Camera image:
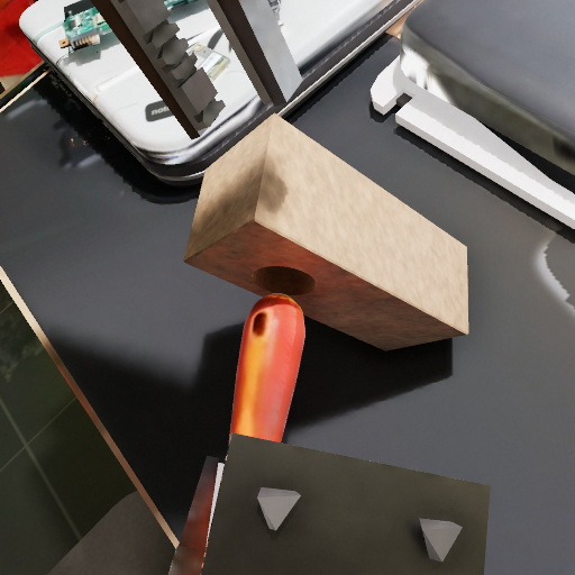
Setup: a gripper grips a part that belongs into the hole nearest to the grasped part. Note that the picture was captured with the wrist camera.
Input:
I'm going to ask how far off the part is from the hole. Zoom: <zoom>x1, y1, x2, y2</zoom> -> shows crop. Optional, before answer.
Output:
<zoom>170, 220, 430, 480</zoom>
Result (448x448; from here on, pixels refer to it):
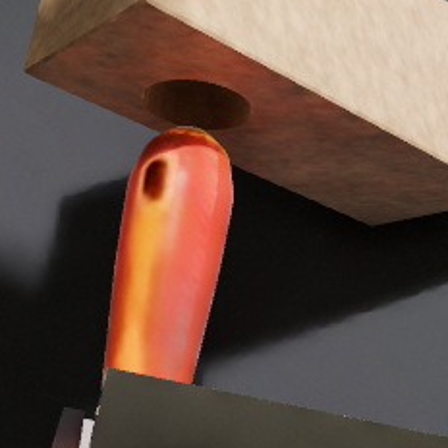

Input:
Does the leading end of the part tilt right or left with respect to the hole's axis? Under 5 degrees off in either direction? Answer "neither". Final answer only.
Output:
neither

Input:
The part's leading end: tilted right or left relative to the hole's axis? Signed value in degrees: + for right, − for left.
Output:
1

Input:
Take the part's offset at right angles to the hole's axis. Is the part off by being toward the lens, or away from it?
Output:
Away from the lens, 4.2 mm.

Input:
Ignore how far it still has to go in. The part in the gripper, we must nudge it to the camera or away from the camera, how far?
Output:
To the camera, 4.2 mm.

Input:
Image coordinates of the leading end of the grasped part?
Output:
[190, 134]

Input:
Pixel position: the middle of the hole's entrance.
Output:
[196, 106]

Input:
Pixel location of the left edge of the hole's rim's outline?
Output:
[141, 97]

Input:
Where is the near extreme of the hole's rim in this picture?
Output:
[200, 80]

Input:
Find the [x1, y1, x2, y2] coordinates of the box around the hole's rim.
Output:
[141, 79, 252, 129]

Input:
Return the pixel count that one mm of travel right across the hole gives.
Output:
5.0

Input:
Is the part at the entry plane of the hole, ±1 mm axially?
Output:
no

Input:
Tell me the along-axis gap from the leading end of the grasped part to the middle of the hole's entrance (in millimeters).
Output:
4.4 mm

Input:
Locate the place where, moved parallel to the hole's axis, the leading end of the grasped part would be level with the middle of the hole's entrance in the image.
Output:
[193, 114]

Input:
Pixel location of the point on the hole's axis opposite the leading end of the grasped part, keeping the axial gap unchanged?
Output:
[193, 125]
